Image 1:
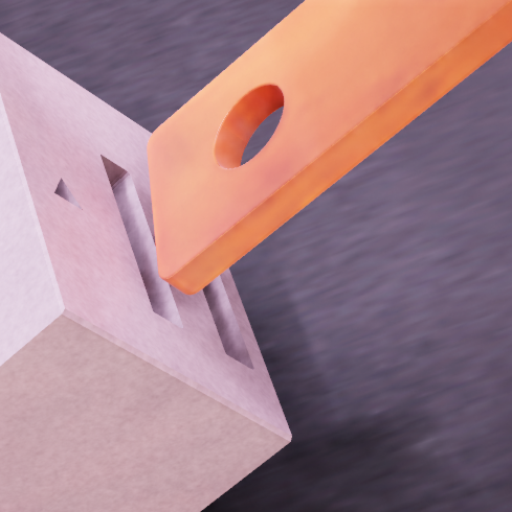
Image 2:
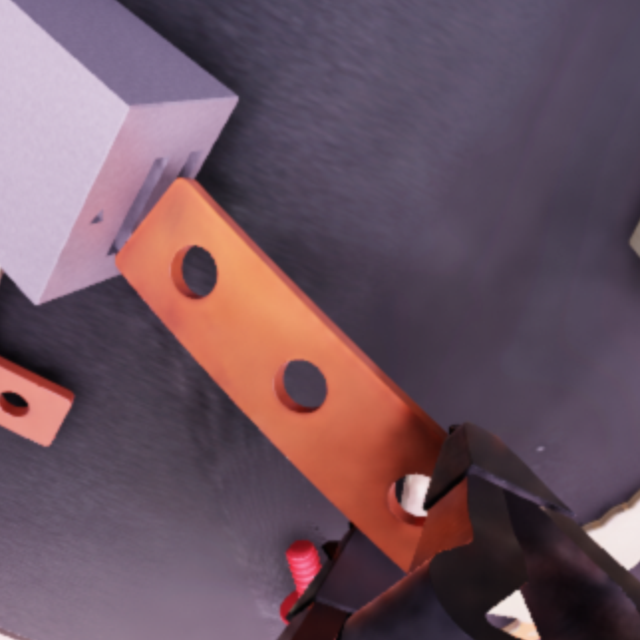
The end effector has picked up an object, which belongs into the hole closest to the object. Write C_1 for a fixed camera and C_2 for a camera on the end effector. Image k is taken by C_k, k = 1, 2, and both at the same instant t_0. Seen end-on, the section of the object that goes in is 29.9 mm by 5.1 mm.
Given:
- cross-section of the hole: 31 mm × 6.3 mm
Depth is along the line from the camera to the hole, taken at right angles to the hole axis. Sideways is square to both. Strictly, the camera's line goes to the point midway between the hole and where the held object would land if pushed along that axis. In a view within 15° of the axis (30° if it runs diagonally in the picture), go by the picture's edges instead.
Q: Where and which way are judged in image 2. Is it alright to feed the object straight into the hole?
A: Not yet. Tilt the object's back end 6° toward the top of the picture, pivoting on its leading end. Twist it 9° anticlockwise, as seen from its back end. Then push it straight in.
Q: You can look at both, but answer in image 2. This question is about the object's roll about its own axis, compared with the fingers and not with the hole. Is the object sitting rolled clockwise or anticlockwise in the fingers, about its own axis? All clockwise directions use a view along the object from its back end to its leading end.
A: clockwise
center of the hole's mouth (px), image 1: (141, 239)
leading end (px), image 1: (164, 219)
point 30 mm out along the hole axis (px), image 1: (305, 99)
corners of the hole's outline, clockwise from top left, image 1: (99, 153), (129, 172), (184, 330), (153, 311)
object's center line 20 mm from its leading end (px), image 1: (271, 130)
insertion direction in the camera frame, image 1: [-0.72, 0.58, 0.38]
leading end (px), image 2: (149, 218)
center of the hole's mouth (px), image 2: (137, 207)
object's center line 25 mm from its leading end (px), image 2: (216, 292)
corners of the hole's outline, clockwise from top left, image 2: (155, 158), (171, 155), (120, 251), (105, 256)
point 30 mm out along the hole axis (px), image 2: (225, 287)
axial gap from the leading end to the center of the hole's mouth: 4.4 mm
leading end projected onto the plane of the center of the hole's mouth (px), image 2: (137, 207)
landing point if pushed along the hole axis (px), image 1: (141, 239)
